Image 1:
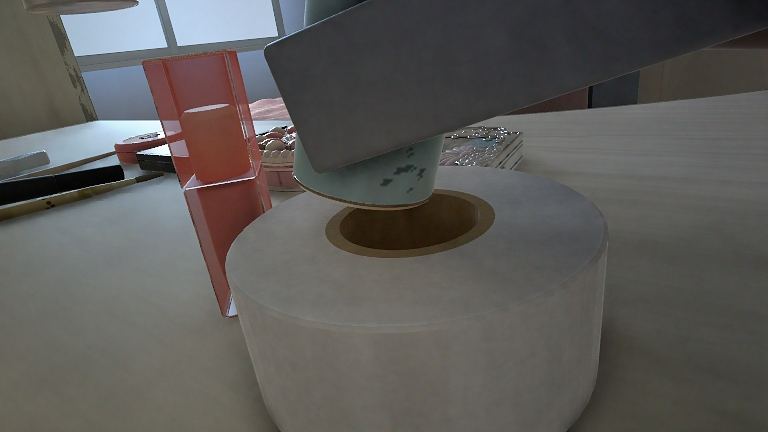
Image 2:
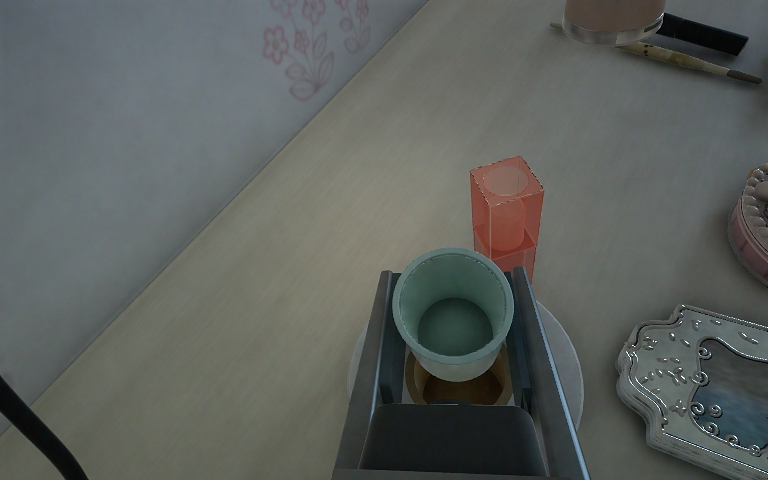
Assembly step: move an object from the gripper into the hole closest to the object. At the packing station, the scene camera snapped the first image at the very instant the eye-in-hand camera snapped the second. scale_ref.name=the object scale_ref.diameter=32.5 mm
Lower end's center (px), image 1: (363, 185)
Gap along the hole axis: 9.2 mm
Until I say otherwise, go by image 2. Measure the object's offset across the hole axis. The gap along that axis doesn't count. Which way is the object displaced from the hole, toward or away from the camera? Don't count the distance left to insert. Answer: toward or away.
away
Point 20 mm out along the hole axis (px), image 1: (399, 134)
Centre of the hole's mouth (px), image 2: (458, 371)
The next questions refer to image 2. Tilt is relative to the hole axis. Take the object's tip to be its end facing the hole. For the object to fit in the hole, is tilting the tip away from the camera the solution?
No
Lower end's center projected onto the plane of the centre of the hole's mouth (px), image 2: (456, 346)
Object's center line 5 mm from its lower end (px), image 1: (366, 164)
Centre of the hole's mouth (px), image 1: (408, 217)
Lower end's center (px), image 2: (454, 335)
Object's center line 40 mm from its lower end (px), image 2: (452, 309)
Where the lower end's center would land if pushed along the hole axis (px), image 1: (368, 221)
